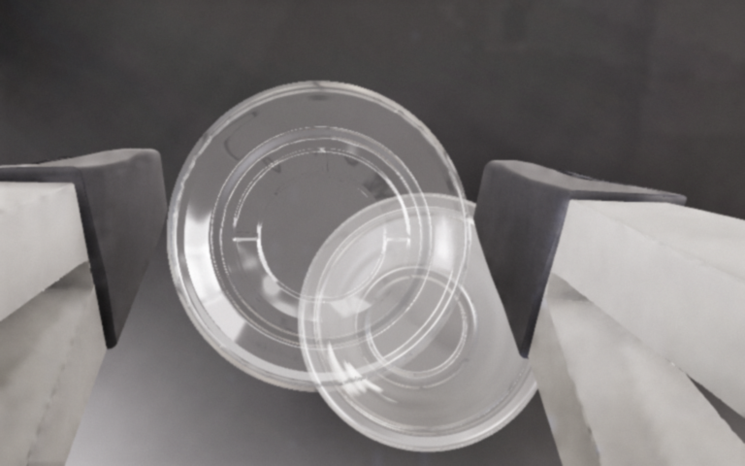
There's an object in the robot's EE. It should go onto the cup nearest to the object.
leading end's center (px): [321, 236]
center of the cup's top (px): [426, 318]
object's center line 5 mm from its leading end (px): [321, 236]
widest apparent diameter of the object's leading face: 310 px
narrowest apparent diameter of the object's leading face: 302 px
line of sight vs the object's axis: 1 degree
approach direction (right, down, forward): [0.01, 0.16, 0.99]
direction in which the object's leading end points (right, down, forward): [-0.08, 0.00, 1.00]
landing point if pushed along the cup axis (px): [327, 247]
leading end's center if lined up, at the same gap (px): [431, 314]
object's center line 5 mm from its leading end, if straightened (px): [318, 231]

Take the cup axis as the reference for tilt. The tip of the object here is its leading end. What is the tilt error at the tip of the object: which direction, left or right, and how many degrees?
Left, 5°

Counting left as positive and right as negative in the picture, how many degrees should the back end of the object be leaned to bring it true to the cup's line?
5°

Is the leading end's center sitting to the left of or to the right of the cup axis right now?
left

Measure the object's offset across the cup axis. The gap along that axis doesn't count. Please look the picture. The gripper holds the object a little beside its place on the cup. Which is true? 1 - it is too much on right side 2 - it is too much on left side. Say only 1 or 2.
2

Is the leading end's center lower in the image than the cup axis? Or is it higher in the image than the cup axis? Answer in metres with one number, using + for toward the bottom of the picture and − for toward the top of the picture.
-0.0121

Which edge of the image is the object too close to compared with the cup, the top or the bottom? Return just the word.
top

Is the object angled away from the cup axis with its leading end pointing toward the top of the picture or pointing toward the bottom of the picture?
up

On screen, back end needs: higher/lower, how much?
Higher, 9°
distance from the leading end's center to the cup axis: 0.0209 m
